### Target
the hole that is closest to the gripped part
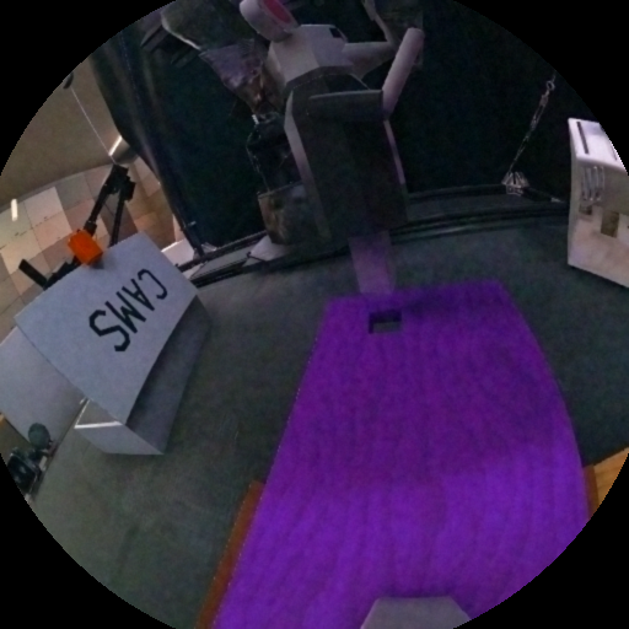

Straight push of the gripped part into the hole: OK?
Not yet. Tilt the gripped part's back end 4 degrees toward the camera, pivoting on its leading end. Twist it 12 degrees counterclockwise, as seen from its back end. Shift the gripped part 2 mm toward the camera. Then slide it straight in.

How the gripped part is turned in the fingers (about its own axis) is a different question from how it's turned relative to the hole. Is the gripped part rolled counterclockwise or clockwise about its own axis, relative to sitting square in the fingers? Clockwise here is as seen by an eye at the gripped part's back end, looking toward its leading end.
Clockwise

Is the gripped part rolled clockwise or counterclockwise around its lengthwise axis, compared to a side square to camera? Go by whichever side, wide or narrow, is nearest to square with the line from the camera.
Clockwise
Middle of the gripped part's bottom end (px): (381, 295)
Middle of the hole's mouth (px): (386, 319)
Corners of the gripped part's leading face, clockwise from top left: (372, 289), (395, 289), (390, 301), (366, 302)
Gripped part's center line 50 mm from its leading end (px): (341, 138)
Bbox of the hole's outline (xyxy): [368, 308, 403, 332]
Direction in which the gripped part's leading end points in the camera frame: [0.29, 0.82, 0.49]
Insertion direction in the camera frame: [0.31, 0.78, 0.54]

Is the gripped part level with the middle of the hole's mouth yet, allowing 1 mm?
No
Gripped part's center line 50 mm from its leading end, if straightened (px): (339, 137)
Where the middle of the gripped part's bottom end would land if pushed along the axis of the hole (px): (385, 317)
